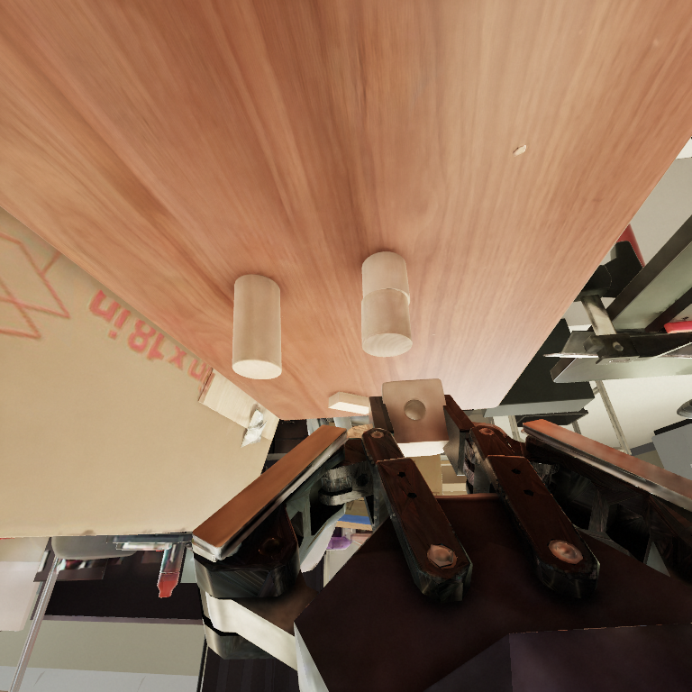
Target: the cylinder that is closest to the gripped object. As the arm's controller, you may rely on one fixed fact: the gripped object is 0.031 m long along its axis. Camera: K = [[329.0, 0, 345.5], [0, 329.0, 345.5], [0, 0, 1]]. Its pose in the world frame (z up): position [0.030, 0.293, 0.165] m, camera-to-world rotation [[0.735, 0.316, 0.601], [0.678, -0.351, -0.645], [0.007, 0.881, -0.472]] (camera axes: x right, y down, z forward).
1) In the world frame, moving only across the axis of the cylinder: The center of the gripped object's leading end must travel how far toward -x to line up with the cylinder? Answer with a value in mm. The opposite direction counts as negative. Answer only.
+5.4

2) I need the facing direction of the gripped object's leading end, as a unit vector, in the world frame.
[0.02, -0.04, -1.00]

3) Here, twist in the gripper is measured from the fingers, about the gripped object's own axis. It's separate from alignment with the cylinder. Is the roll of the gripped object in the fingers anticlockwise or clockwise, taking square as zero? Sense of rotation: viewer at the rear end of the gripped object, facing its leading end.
Anticlockwise

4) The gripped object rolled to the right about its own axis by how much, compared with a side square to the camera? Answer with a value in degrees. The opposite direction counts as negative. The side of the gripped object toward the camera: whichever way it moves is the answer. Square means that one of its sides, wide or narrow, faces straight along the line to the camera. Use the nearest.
+5.7

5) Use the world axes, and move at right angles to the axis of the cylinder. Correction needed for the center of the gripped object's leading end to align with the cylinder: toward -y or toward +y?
-y

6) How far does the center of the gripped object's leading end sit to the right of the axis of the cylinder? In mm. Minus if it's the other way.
+9.9

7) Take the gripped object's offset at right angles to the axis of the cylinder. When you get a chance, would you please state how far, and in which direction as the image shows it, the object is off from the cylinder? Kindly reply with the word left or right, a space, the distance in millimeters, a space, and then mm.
right 9.9 mm

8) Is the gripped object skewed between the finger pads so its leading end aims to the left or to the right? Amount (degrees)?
0.0°

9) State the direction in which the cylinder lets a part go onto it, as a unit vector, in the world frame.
[0.00, 0.00, -1.00]

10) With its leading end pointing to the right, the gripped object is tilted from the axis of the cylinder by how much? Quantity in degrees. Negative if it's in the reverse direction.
-1.1

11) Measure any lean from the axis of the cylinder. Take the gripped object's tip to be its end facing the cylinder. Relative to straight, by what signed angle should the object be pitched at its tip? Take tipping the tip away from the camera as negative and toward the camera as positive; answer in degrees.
+2.2°

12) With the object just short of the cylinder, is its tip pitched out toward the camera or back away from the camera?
Back away from the camera

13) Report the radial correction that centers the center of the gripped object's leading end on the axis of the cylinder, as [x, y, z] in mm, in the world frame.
[-5.4, -8.3, 0.0]
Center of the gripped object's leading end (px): (409, 391)
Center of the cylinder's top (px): (387, 346)
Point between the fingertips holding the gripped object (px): (408, 412)
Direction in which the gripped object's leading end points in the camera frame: [-0.02, -0.86, 0.51]
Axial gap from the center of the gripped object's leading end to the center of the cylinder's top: 28.1 mm
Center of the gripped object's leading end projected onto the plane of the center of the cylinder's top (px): (404, 344)
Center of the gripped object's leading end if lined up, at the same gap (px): (390, 392)
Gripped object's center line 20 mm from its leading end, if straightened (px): (413, 429)
